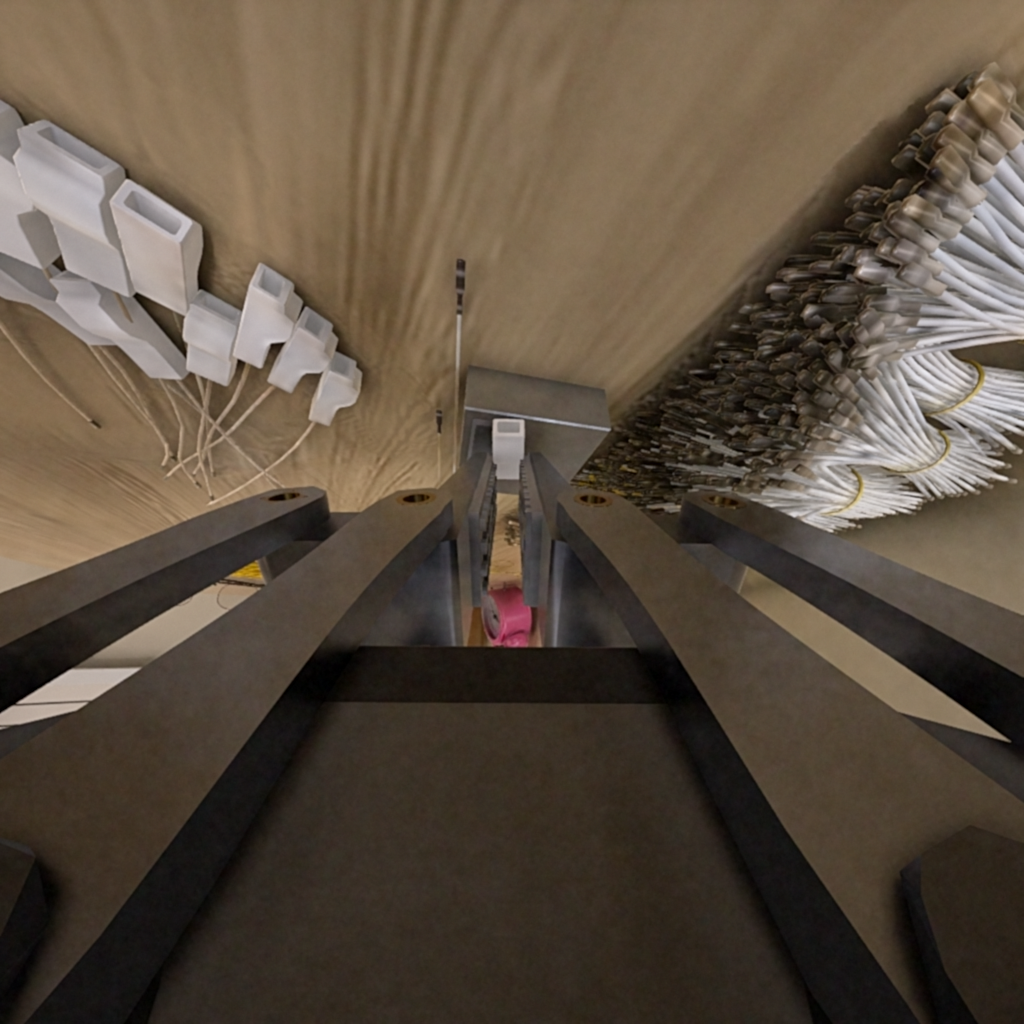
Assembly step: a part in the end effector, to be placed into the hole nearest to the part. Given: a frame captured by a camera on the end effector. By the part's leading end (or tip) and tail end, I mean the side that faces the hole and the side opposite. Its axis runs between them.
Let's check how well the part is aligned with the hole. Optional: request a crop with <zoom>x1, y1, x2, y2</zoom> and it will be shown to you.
<zoom>420, 360, 610, 550</zoom>
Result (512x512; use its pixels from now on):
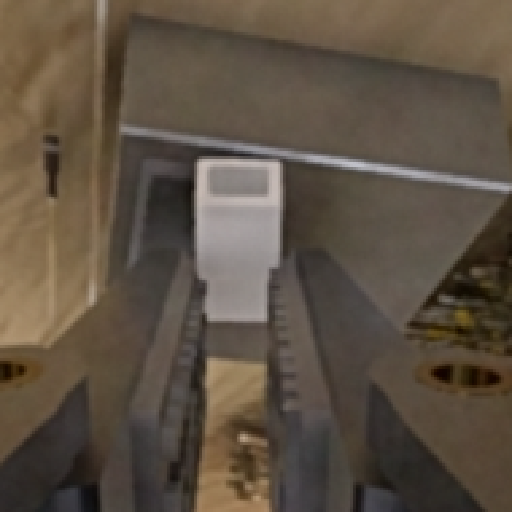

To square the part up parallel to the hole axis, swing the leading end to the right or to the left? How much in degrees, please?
0 degrees

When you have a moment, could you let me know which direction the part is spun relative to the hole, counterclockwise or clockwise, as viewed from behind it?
Counterclockwise

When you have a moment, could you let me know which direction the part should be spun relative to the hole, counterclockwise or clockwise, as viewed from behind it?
Clockwise

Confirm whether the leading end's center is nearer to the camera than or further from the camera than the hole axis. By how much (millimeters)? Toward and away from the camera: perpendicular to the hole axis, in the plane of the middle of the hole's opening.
Nearer, 10.5 mm

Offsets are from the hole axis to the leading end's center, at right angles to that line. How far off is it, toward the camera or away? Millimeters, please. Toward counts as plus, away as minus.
+10.5 mm

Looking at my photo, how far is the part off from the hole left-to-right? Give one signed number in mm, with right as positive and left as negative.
+6.9 mm

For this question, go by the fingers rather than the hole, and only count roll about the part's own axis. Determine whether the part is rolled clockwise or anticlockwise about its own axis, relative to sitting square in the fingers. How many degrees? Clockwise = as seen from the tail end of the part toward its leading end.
0 degrees

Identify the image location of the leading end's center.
(238, 227)

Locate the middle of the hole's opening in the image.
(188, 249)

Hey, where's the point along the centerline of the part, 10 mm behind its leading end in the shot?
(237, 291)

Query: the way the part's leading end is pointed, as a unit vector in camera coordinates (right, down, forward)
[0.01, -0.91, 0.41]

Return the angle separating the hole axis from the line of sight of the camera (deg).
55 degrees

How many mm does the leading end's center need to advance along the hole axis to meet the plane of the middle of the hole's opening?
3.4 mm

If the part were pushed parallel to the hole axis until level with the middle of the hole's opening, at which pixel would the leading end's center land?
(238, 206)

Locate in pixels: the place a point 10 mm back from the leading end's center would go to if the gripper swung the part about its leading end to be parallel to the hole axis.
(237, 291)
